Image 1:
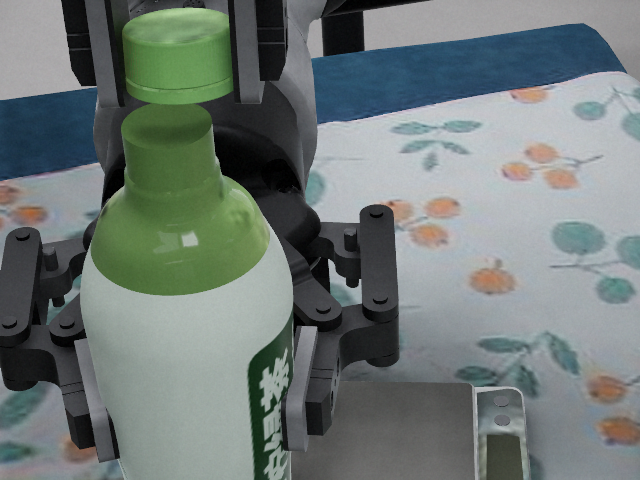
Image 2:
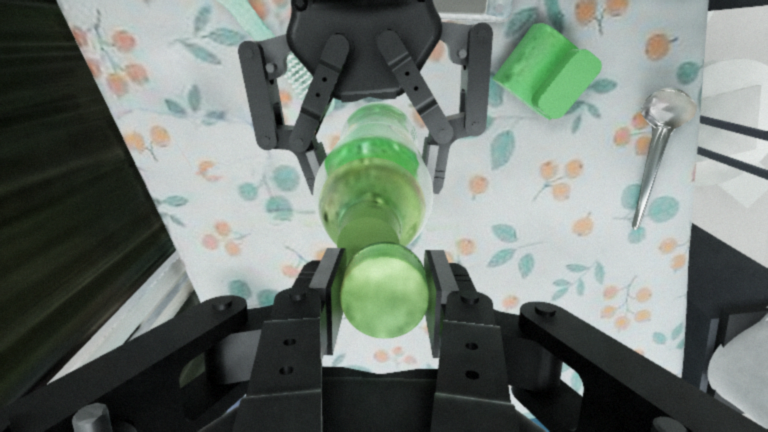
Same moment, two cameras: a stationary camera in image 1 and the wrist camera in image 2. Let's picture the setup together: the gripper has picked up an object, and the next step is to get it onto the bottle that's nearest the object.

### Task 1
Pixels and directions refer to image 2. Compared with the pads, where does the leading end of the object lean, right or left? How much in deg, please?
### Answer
left, 0.2 degrees
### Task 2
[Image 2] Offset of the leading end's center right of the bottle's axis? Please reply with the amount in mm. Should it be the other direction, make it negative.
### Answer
7.3
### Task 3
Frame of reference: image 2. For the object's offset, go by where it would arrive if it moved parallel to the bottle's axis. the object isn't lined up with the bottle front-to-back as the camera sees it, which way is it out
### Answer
back, away from the camera
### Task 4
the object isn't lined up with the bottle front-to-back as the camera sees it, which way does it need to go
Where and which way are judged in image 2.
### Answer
forward, toward the camera
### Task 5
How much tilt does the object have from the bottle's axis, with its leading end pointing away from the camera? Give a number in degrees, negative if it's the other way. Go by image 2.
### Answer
10.3
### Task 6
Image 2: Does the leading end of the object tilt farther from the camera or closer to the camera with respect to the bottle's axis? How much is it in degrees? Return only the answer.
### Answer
farther, 10.3 degrees
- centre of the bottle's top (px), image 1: (166, 124)
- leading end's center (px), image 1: (183, 84)
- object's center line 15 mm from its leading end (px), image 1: (178, 30)
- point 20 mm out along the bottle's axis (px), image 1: (158, 61)
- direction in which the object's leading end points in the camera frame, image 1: [0.04, 0.89, 0.44]
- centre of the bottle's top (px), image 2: (368, 246)
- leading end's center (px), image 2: (385, 280)
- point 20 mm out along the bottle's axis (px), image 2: (365, 271)
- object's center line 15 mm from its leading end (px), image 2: (384, 297)
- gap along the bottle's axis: 16.2 mm
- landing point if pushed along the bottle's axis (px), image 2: (385, 259)
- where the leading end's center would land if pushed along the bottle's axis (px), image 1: (189, 135)
